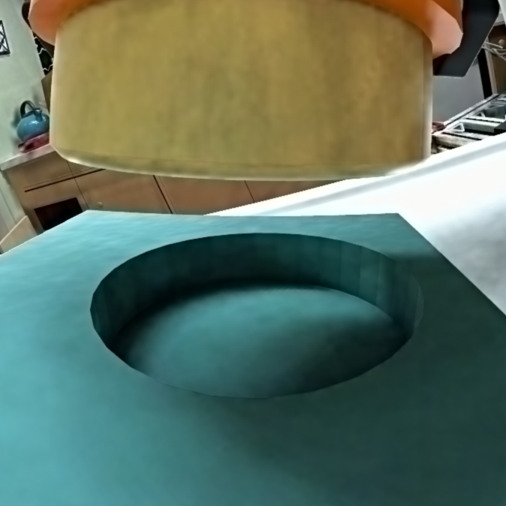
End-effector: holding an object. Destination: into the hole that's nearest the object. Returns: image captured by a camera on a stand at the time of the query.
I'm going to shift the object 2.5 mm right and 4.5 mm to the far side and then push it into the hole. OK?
Not yet. Swing the object's tail end 3 degrees left and 2 degrees to the near side, pivoting on its leading end. Then make that move, and guide it straight in.

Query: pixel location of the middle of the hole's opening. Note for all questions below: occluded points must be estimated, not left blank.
[256, 284]

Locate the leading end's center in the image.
[240, 155]

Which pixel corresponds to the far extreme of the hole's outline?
[252, 232]

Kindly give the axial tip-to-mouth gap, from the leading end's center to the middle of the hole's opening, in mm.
29.0 mm
